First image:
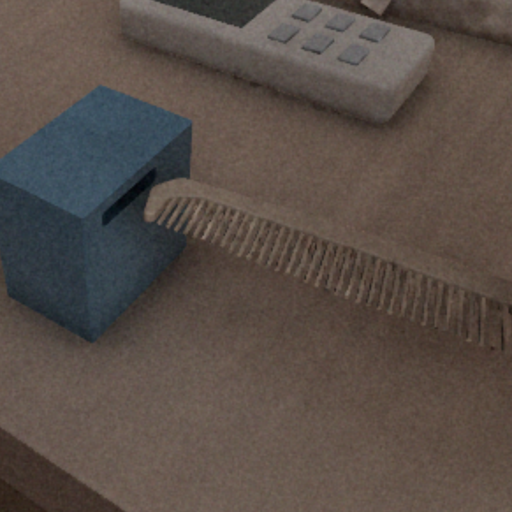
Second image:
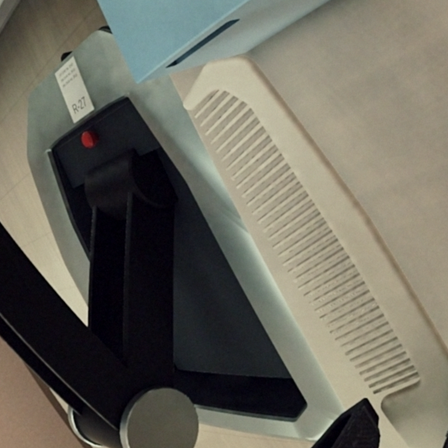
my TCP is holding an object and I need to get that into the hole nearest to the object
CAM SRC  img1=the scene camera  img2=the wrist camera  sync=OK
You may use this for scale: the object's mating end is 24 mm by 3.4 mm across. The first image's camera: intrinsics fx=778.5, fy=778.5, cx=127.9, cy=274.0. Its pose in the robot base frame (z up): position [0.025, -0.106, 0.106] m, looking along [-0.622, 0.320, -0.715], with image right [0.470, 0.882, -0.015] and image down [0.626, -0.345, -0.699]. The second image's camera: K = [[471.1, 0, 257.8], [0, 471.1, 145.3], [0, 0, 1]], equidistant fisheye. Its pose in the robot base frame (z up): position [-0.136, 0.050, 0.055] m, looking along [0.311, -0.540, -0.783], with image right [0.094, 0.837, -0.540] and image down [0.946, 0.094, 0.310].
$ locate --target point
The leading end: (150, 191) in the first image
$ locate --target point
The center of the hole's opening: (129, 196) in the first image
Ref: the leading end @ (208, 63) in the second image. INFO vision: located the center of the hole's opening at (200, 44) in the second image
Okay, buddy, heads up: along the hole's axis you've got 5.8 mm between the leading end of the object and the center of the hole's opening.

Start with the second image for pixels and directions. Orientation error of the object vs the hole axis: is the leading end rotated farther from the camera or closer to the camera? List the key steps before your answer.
Leading end at (208, 63)
50 mm back along its center line: (316, 238)
If it were straight, that would be at (300, 244)
The difference has a component of 3.1 px closer to the camera
At about 1.09 px/mm, that's 3.1 / 1.09 = 2.8 mm
Its back end leans asin(2.8 / 50) = 3° that way, so its leading end points farther from the camera
Answer: Farther
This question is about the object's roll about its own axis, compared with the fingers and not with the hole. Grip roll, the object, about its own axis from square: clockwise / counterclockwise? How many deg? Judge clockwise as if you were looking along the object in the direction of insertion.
1° counterclockwise
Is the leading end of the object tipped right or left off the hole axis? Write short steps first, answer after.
Leading end at (208, 63)
50 mm back along its center line: (316, 238)
If it were straight, that would be at (300, 244)
The difference has a component of 17.5 px right
At about 4.08 px/mm, that's 17.5 / 4.08 = 4.3 mm
Its back end leans asin(4.3 / 50) = 5° that way, so its leading end points left
Answer: Left
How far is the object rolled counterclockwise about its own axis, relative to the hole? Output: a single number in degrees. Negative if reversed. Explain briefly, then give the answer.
Across its leading end, its midline runs from (195, 73) to (221, 52)
Matched to the hole, that would run from (197, 72) to (219, 53)
So it's rolled about 9° clockwise
Answer: -9
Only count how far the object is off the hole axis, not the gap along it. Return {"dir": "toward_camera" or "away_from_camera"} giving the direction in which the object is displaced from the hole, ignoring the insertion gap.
{"dir": "toward_camera"}
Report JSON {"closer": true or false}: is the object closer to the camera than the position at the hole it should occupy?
{"closer": true}
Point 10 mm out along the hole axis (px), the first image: (159, 209)
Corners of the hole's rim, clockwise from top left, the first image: (101, 214), (156, 165), (155, 179), (102, 228)
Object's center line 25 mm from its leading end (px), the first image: (232, 221)
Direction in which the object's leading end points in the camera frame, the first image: [-0.87, -0.36, 0.35]
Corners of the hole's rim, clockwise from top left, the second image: (163, 68), (228, 20), (242, 18), (176, 65)
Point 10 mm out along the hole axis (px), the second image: (218, 79)
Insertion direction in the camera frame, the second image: [-0.45, -0.89, -0.04]
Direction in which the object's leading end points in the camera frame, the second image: [-0.53, -0.85, 0.01]
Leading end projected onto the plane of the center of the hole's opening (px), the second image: (197, 42)
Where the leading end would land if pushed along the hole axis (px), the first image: (133, 184)
